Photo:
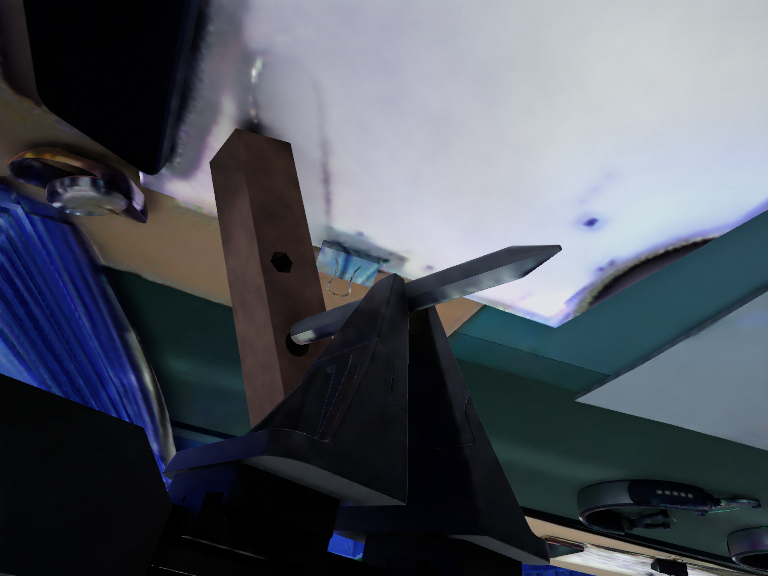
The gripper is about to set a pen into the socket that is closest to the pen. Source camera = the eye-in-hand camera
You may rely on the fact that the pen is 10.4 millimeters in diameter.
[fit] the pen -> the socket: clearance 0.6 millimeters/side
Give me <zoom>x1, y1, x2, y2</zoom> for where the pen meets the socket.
<zoom>250, 270, 360, 380</zoom>
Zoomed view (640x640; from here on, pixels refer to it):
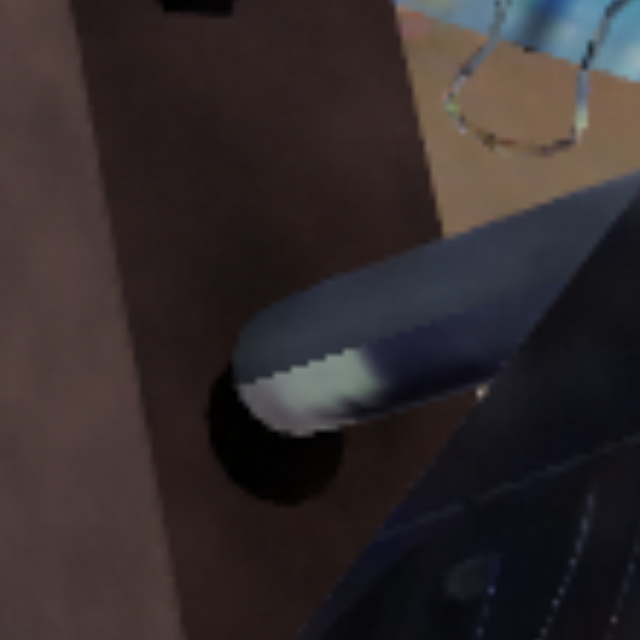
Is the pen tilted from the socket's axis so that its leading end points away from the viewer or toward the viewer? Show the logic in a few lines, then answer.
If it were straight, the pen would be seen about 37° from end-on
It's seen about 31° from end-on
Its rear end leans 37 - 31 = 6° toward the viewer, so its leading end points away from the viewer
Final answer: Away
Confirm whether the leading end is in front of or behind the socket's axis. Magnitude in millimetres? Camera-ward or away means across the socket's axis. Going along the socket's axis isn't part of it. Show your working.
Leading end at (284, 371), socket at (276, 427)
Gap along the axis ≈ 0.7 mm
Pushed straight in, it lands at (279, 373)
Its miss has a component of 27.5 px away from the viewer
Scale that way ≈ 11.45 px/mm
Offset = 27.5 / 11.45 = 2.4 mm
Final answer: 2.4 mm behind
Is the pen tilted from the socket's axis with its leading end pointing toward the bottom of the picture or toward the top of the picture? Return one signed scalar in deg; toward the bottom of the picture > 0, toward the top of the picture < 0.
-6
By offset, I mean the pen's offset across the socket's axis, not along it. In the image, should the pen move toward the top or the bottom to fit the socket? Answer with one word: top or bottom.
bottom
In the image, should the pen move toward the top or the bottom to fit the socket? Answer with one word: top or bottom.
bottom
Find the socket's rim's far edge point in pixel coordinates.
(334, 396)
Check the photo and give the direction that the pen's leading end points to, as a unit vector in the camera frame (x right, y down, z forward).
[-0.63, 0.24, 0.74]
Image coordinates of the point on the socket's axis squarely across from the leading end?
(281, 425)
